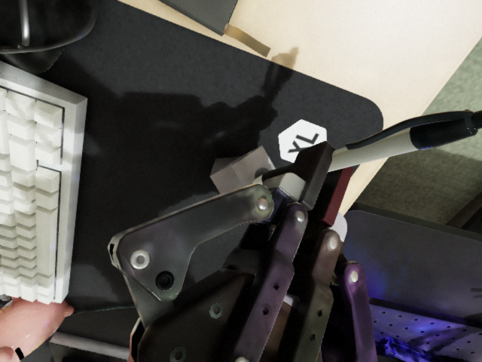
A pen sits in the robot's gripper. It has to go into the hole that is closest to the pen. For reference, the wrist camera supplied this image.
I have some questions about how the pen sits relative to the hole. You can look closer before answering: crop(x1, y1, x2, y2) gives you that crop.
crop(210, 140, 310, 240)
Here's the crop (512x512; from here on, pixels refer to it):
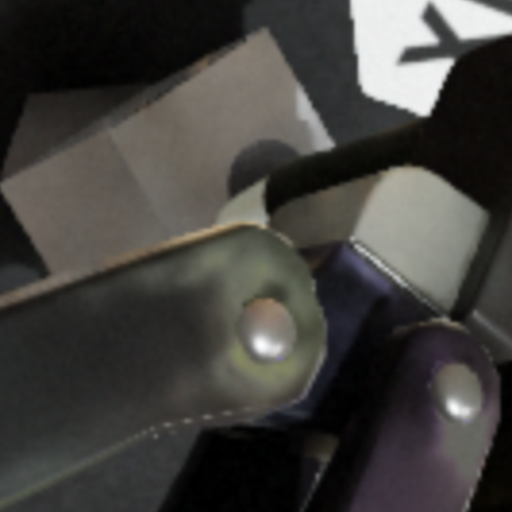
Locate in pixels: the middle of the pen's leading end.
(227, 221)
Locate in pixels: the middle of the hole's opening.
(274, 193)
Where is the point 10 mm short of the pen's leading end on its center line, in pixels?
(265, 210)
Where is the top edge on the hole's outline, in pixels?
(256, 140)
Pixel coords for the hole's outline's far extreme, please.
(315, 179)
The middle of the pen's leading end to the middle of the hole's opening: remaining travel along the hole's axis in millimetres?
1.9 mm
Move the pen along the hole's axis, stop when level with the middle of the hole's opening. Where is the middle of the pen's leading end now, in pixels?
(220, 223)
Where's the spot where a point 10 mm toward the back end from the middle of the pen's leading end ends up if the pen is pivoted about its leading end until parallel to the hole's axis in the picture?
(266, 207)
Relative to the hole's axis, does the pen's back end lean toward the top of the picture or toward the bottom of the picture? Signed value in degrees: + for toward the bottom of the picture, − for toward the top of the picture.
+1
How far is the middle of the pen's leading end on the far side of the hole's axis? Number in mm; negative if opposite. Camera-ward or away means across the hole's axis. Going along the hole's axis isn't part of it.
-11.3
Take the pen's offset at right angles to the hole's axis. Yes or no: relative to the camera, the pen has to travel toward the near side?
No
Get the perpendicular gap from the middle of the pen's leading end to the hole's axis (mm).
11.4
